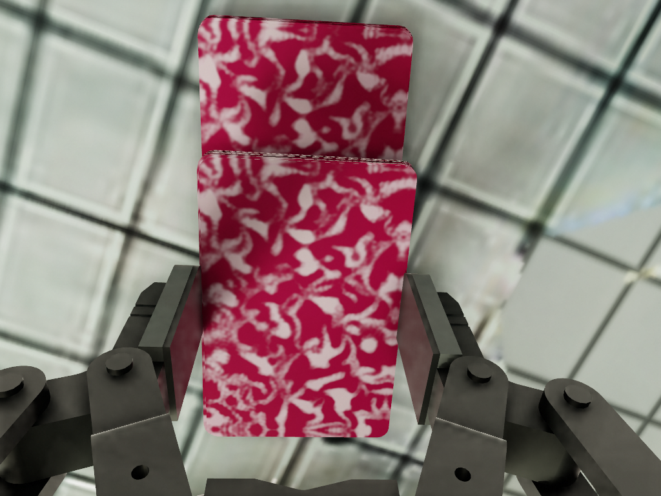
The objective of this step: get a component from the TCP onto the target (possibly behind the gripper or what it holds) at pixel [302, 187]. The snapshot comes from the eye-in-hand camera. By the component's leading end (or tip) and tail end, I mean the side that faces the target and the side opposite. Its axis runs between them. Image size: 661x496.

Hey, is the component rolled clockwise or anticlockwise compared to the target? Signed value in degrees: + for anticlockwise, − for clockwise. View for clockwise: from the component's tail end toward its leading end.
-0.8
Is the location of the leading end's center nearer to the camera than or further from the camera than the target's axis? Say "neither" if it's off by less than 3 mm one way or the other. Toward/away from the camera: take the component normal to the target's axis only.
Further
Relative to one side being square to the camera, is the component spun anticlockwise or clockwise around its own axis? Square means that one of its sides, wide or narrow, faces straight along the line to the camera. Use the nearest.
Clockwise
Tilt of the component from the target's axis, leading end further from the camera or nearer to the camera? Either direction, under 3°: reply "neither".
neither
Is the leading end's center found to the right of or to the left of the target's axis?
Left
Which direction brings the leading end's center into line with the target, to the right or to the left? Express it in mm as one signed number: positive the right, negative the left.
+0.8
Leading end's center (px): (302, 303)
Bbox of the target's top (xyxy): [195, 15, 416, 324]
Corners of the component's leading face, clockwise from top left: (200, 149), (415, 161), (383, 427), (206, 424)
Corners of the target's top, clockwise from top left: (195, 15), (416, 28), (387, 324), (206, 321)
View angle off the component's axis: 25.9°
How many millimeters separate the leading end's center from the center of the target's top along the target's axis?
Hard to tell when looking along the axis: roughly 2 to 18 mm. A look from the side would settle it.
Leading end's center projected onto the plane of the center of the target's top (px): (301, 290)
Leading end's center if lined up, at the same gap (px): (302, 194)
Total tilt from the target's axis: 0.4°
